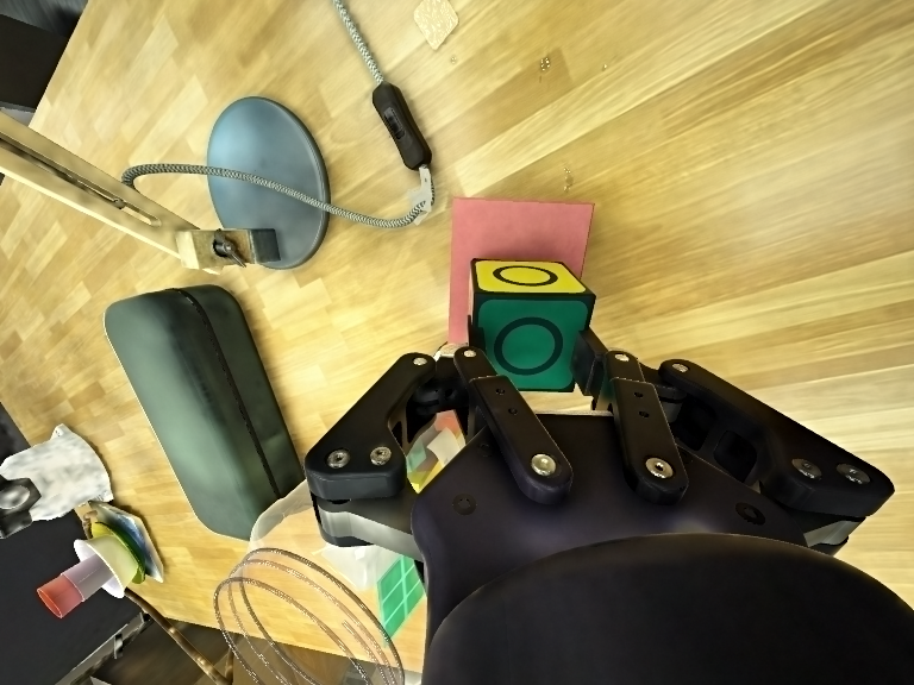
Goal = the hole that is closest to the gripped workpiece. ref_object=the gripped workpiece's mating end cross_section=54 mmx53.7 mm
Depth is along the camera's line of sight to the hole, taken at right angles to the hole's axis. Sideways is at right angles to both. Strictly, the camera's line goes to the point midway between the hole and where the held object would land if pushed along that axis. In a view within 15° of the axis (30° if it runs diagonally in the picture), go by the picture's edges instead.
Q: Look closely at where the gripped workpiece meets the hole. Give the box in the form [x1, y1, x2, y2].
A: [390, 180, 580, 370]
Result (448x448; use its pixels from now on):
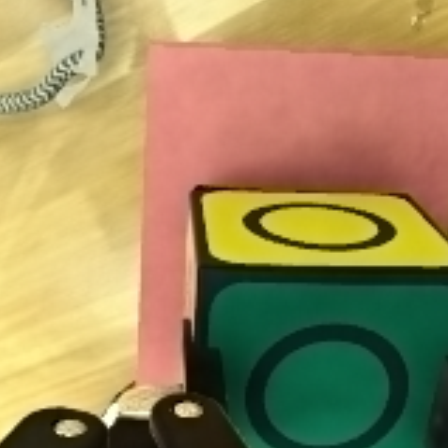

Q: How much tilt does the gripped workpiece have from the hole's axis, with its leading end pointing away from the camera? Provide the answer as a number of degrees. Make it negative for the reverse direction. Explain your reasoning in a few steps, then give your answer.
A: If it were straight, the gripped workpiece would be seen about 16° from end-on
It's seen about 24° from end-on
Its rear end leans 24 - 16 = 8° away from the camera, so its leading end points toward the camera
Answer: -8

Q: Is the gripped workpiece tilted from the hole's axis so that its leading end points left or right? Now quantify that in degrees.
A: 0 degrees

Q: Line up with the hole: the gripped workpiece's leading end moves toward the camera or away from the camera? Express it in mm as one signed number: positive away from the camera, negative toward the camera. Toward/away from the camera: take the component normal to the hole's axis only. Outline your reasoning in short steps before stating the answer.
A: Leading end at (288, 291), hole at (289, 295)
Gap along the axis ≈ 5.5 mm
Pushed straight in, it lands at (286, 286)
Its miss has a component of 9.1 px toward the camera
Scale that way ≈ 3.6 px/mm
Offset = 9.1 / 3.6 = 2.5 mm
Answer: 2.5

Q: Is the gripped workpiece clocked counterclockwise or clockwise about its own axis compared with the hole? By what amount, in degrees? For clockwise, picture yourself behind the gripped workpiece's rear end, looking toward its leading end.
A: Counterclockwise, 1 degree

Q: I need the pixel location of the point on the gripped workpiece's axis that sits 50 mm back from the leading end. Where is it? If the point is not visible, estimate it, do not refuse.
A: (322, 383)

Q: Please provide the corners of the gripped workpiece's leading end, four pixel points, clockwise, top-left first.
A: (188, 187), (410, 192), (376, 383), (181, 378)

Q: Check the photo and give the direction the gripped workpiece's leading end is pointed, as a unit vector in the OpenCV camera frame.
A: [0.01, -0.48, 0.88]

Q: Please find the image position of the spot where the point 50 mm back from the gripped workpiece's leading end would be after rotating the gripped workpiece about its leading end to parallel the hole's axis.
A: (310, 354)
